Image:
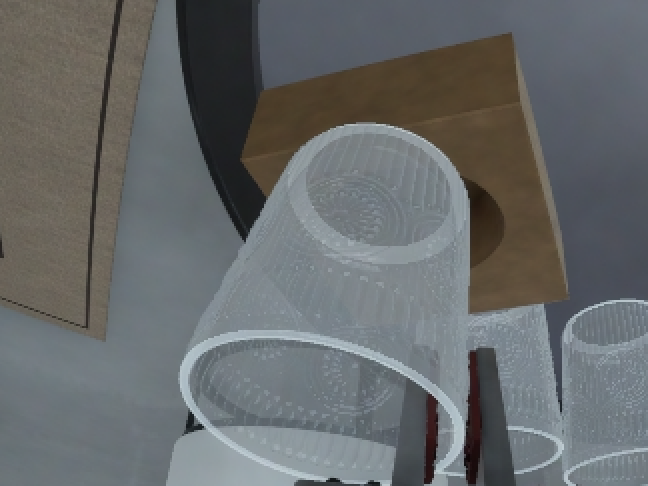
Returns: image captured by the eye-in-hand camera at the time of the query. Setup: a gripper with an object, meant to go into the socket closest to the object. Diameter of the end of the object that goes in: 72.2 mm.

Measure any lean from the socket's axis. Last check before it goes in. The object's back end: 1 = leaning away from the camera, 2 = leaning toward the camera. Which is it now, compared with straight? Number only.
2

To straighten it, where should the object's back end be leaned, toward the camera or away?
It should be leaned away from the camera.

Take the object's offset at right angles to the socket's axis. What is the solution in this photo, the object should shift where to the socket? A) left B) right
B

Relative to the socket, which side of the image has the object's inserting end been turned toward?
Right

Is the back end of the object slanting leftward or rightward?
It slants leftward.

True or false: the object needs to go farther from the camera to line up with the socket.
True
